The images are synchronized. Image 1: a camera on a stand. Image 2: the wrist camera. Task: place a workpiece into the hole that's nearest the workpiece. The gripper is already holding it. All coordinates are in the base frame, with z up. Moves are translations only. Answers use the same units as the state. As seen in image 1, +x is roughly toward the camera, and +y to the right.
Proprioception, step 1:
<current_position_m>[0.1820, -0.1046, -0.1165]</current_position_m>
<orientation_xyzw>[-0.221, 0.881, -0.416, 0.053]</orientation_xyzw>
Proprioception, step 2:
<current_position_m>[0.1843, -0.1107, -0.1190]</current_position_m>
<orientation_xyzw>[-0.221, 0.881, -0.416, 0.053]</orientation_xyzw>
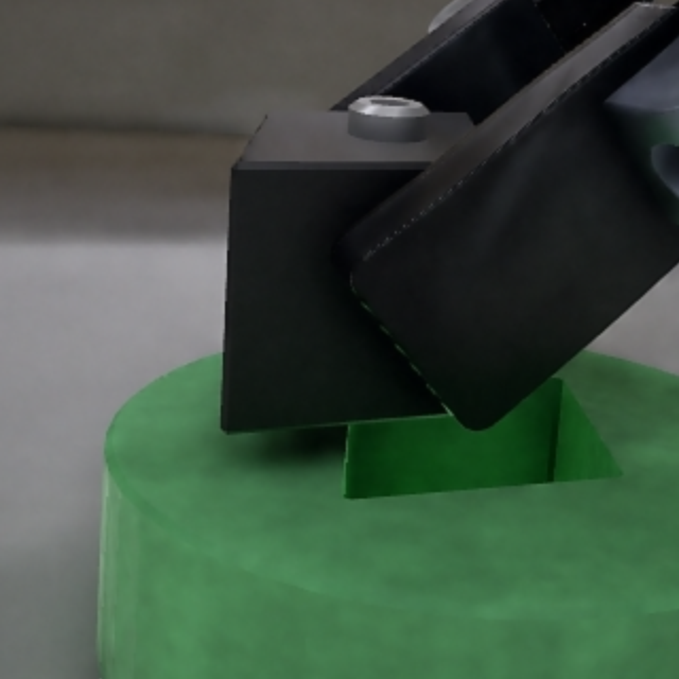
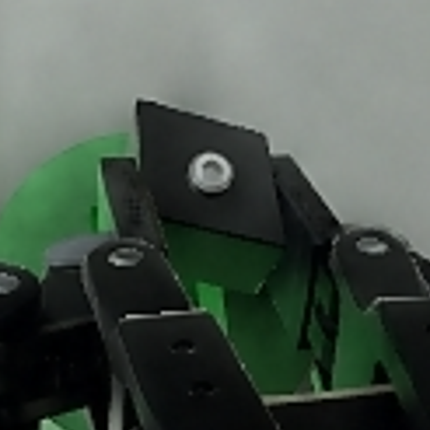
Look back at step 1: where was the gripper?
[0.1820, -0.1046, -0.1165]
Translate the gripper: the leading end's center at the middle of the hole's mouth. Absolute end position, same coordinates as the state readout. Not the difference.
[0.1848, -0.0982, -0.1239]
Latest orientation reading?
[-0.221, 0.881, -0.416, 0.053]
